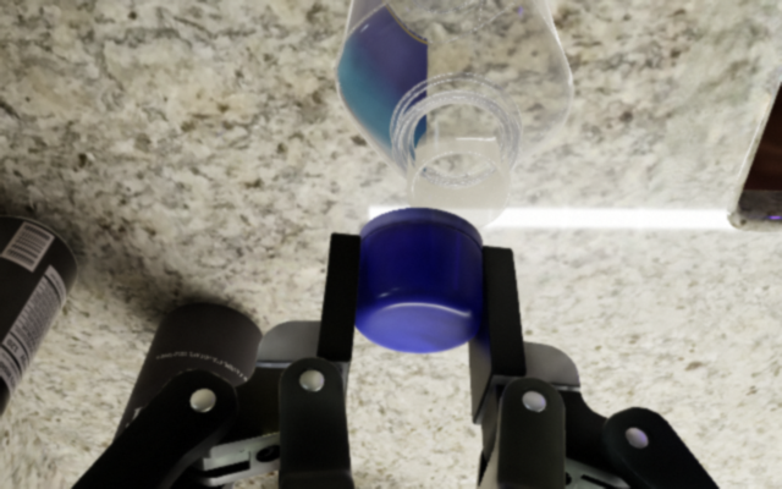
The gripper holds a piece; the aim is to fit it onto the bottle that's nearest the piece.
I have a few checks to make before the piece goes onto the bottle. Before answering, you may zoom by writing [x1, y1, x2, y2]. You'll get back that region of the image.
[320, 110, 600, 390]
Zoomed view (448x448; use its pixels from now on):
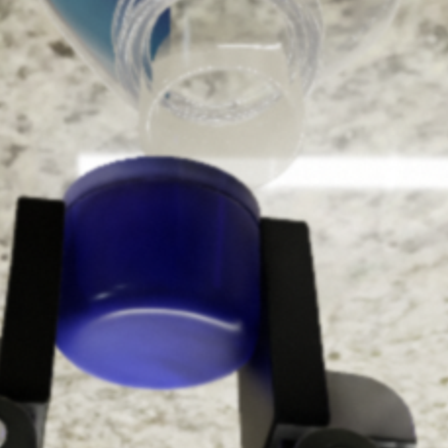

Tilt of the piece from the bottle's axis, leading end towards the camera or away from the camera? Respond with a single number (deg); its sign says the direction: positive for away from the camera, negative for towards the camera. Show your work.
Leading end at (159, 216)
20 mm back along its center line: (155, 330)
If it were straight, that would be at (157, 309)
The difference has a component of 25.1 px away from the camera
At about 4.95 px/mm, that's 25.1 / 4.95 = 5.1 mm
Its rear end leans asin(5.1 / 20) = 15° that way, so its leading end points towards the camera
Answer: -15

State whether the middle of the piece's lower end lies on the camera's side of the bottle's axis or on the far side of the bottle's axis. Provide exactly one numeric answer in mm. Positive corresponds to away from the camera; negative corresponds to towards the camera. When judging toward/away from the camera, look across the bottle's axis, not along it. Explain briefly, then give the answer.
Leading end at (159, 216), bottle at (222, 130)
Gap along the axis ≈ 6.4 mm
Pushed straight on, it lands at (160, 189)
Its miss has a component of 57.7 px away from the camera
Scale that way ≈ 5.14 px/mm
Offset = 57.7 / 5.14 = 11.2 mm
Answer: 11.2

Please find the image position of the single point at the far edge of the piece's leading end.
(162, 269)

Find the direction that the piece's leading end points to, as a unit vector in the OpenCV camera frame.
[0.05, -0.82, 0.57]
